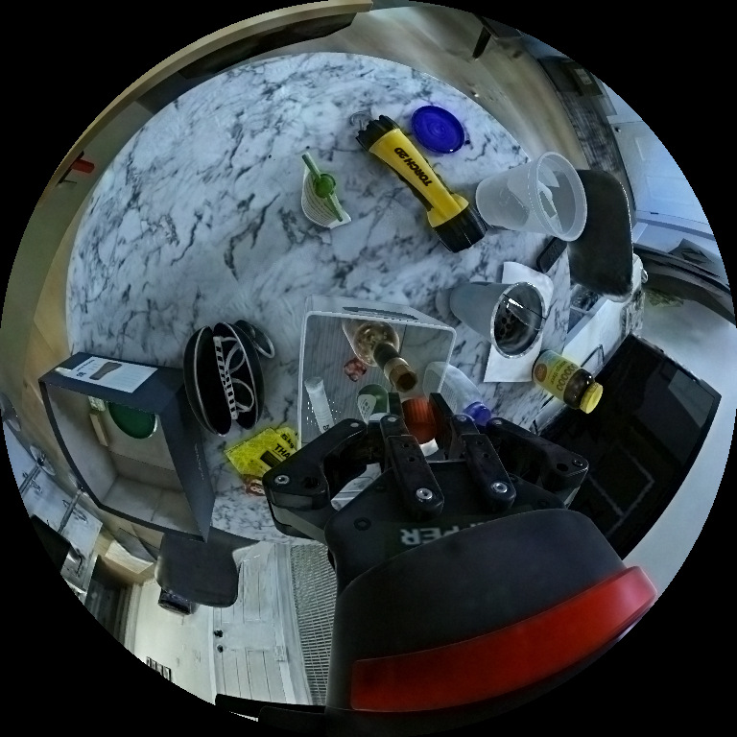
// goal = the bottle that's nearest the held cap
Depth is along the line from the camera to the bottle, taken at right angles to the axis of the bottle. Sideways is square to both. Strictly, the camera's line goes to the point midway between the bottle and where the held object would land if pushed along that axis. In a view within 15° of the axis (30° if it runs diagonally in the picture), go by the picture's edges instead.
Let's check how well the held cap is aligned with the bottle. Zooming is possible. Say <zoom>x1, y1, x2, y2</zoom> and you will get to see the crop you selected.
<zoom>340, 340, 460, 460</zoom>
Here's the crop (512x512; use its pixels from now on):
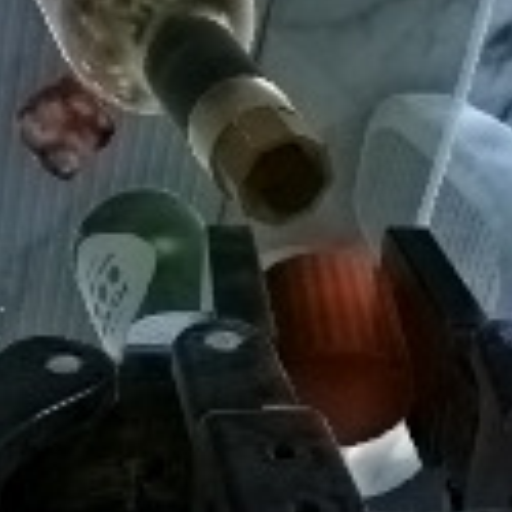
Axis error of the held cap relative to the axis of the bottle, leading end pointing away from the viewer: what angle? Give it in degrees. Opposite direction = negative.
-3
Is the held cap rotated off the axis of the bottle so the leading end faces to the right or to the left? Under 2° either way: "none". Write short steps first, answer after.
Leading end at (318, 302)
20 mm back along its center line: (336, 406)
If it were straight, that would be at (371, 382)
The difference has a component of 43.4 px to the left
At about 7.22 px/mm, that's 43.4 / 7.22 = 6.0 mm
Its tail end leans asin(6.0 / 20) = 17° that way, so its leading end points to the right
Final answer: right
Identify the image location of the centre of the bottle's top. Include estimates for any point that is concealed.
(285, 181)
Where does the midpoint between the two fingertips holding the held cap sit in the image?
(311, 284)
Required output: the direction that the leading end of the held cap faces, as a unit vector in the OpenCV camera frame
[0.00, -0.61, 0.79]
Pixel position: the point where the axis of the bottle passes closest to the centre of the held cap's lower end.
(359, 279)
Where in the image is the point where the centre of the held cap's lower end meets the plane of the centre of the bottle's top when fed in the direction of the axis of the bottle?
(249, 201)
